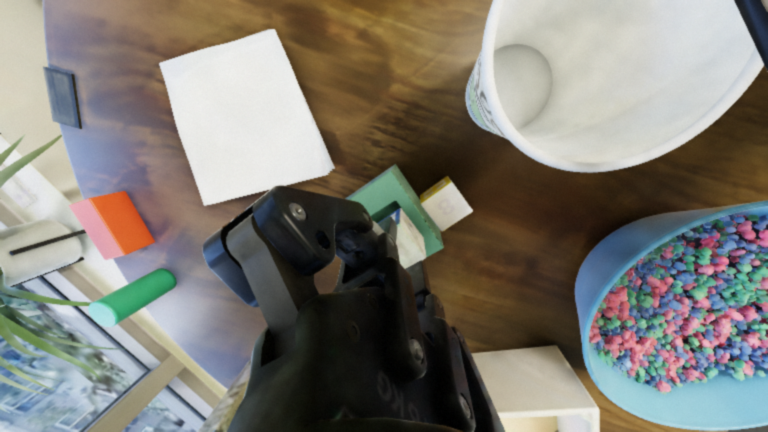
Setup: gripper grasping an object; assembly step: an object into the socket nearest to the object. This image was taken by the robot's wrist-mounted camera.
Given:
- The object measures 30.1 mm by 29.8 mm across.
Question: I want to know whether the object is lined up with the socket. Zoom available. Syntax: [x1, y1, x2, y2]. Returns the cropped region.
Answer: [310, 160, 430, 280]
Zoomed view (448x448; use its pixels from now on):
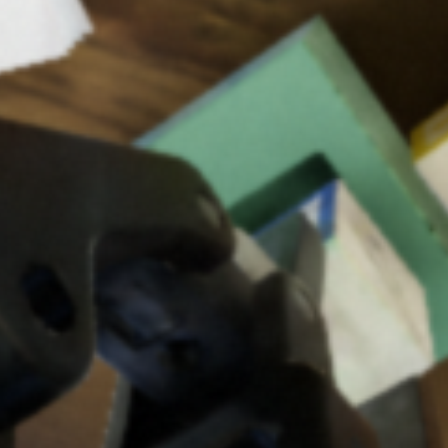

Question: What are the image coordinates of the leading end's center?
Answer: (322, 272)

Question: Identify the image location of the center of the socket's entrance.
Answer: (298, 261)

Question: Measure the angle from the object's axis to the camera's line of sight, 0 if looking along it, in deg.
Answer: 24°

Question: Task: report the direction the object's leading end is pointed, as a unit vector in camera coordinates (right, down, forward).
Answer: [0.09, -0.34, 0.94]

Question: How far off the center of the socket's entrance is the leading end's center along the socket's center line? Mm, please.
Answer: 3.2 mm

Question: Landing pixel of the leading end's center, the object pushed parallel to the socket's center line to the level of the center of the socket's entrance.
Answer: (323, 266)

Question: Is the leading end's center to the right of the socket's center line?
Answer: Yes

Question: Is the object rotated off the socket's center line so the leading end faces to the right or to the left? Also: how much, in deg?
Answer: Left, 2°

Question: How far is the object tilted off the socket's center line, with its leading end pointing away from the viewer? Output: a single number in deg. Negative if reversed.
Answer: -1
